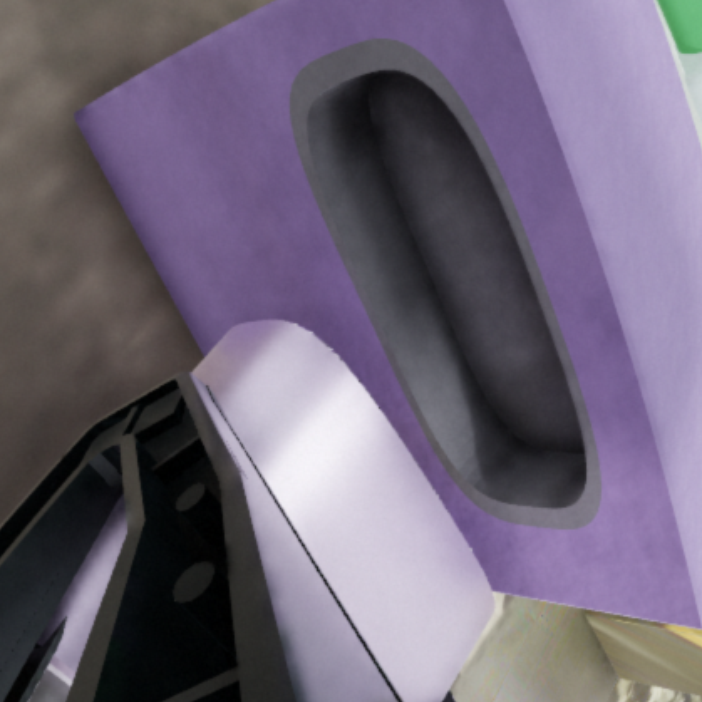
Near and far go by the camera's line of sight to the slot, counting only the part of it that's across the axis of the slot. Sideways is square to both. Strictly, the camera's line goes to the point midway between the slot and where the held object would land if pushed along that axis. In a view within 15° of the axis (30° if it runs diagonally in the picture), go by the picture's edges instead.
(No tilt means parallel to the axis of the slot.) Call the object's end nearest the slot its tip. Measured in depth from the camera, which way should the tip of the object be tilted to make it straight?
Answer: Away from the camera

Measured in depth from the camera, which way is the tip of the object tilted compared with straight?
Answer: Toward the camera

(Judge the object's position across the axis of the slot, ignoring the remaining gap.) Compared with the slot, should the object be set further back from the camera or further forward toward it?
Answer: Further forward

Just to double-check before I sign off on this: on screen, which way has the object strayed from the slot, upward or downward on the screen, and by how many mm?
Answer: Downward, 7.8 mm

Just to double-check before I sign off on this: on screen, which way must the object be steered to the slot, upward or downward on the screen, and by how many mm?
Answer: Upward, 7.8 mm

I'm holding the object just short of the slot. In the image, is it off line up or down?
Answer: down

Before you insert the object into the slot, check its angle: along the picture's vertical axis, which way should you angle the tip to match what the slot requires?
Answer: Down
